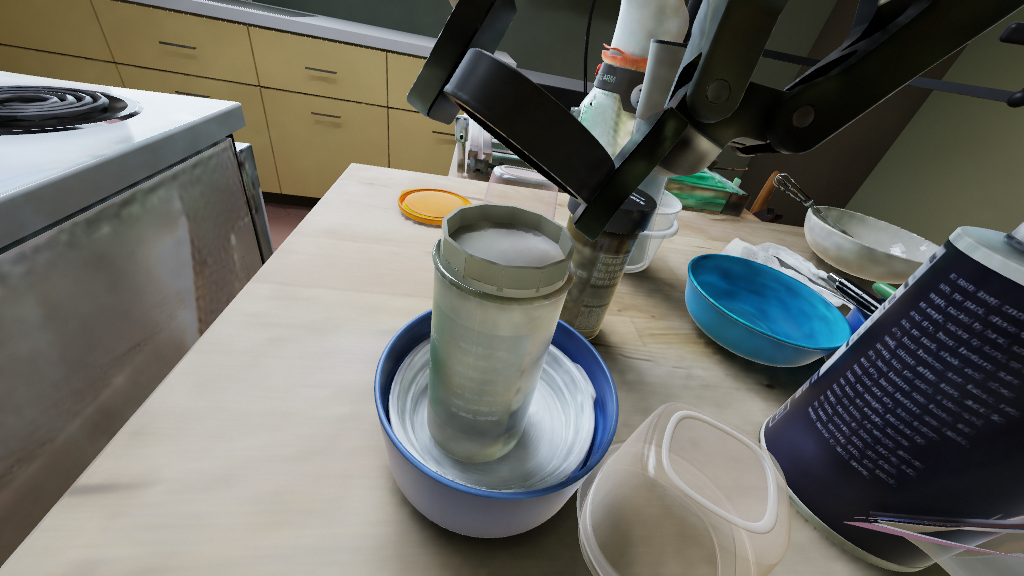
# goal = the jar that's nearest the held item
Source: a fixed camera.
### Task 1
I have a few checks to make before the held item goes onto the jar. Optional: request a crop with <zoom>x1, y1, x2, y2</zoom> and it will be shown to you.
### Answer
<zoom>410, 10, 710, 310</zoom>
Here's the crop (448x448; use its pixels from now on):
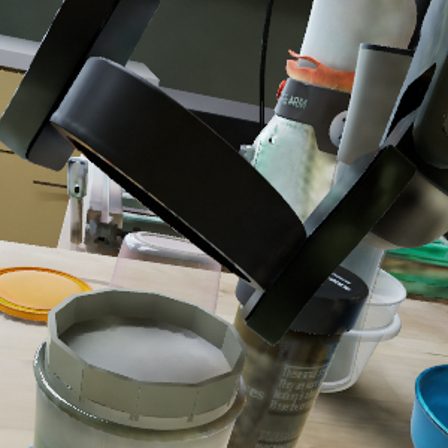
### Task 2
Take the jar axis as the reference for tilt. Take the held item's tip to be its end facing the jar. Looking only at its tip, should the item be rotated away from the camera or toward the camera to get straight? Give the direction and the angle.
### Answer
Away from the camera, 19°
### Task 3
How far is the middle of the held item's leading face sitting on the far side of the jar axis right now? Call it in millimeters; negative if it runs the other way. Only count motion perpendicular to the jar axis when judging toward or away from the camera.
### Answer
-1
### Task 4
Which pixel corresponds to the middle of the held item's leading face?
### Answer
(161, 213)
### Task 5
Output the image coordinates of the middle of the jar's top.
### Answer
(148, 330)
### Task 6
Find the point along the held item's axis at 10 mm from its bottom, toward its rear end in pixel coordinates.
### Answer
(194, 167)
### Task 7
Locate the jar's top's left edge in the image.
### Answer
(48, 311)
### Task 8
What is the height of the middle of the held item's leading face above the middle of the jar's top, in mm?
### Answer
25 mm
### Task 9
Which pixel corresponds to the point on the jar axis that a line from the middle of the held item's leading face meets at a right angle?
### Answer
(171, 214)
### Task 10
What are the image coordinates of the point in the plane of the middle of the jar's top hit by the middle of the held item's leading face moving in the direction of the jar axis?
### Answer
(140, 330)
